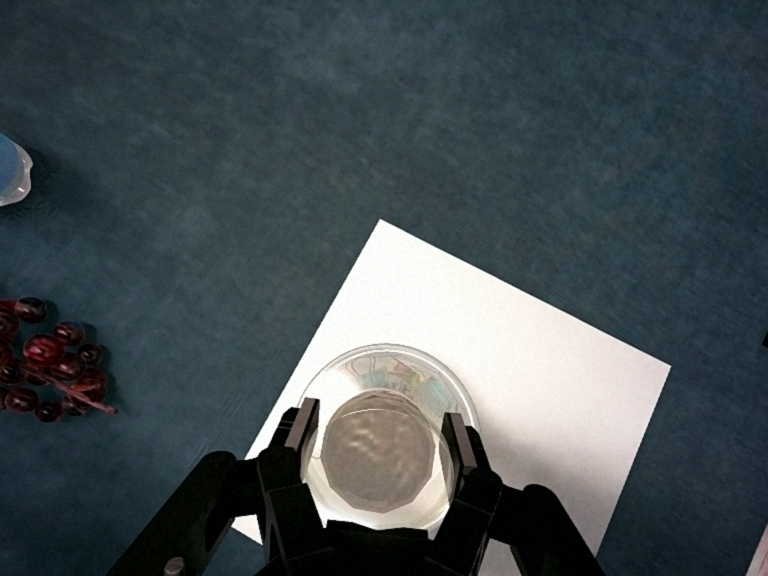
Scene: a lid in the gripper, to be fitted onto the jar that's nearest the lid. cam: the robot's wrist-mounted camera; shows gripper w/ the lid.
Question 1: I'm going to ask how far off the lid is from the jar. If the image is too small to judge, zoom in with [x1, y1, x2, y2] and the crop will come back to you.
[240, 286, 530, 576]
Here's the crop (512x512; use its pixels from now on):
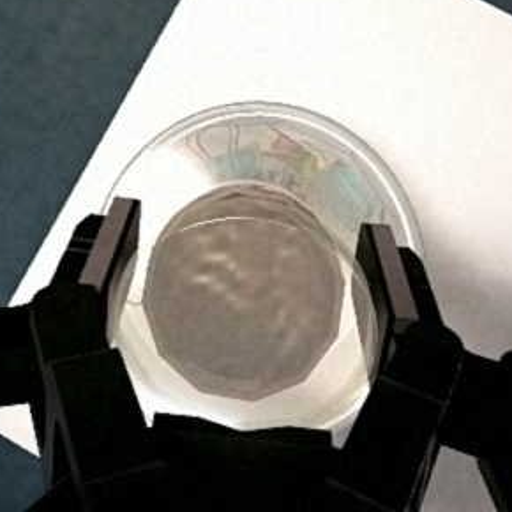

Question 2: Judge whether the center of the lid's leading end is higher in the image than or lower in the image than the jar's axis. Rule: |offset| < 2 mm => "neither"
lower

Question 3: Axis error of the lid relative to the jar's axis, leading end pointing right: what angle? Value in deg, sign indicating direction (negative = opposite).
1

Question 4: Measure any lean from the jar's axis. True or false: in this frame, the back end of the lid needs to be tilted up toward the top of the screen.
True

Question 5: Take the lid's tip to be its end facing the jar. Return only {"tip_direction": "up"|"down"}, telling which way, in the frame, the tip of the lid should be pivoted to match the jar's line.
{"tip_direction": "down"}

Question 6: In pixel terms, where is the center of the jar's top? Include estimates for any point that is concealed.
(243, 291)

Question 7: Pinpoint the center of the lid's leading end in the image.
(243, 319)

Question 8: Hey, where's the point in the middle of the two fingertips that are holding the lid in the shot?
(248, 245)

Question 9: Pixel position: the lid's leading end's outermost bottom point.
(244, 432)

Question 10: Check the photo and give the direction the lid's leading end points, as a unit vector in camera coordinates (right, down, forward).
[0.00, -0.19, 0.98]

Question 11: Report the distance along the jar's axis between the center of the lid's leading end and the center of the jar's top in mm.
Can't tell exactly when looking along the axis: roughly 12 to 35 mm. A look from the side would settle it.

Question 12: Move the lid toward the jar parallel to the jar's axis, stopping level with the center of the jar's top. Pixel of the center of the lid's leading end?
(243, 302)
